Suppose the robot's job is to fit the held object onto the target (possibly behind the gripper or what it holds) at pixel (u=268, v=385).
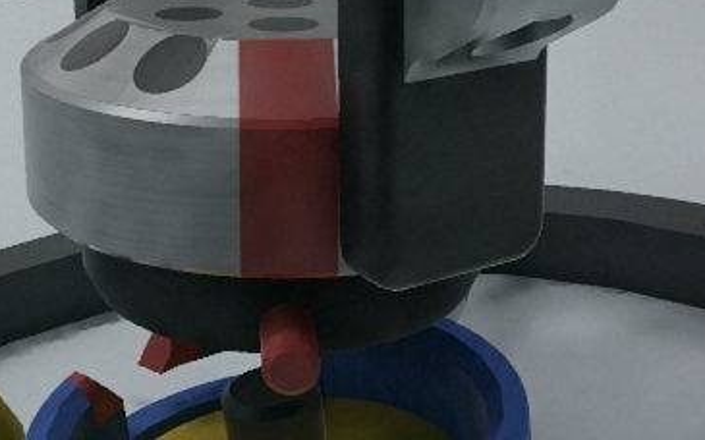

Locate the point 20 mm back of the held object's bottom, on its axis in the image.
[280, 122]
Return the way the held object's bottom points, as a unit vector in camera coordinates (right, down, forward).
[0.02, 0.97, 0.23]
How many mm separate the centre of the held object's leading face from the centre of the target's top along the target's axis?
8.3 mm
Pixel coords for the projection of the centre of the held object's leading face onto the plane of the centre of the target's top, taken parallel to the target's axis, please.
[289, 331]
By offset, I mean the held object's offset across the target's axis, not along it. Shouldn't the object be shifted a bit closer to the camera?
Yes
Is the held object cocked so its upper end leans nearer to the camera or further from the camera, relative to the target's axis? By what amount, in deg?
2.2 degrees further
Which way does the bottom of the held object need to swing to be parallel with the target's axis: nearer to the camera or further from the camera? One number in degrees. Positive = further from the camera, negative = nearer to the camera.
+2.2
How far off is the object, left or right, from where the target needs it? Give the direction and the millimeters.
3.4 mm right
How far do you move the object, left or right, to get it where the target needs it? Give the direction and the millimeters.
3.4 mm left
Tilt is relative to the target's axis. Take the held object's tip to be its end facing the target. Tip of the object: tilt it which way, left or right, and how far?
6.8° to the right
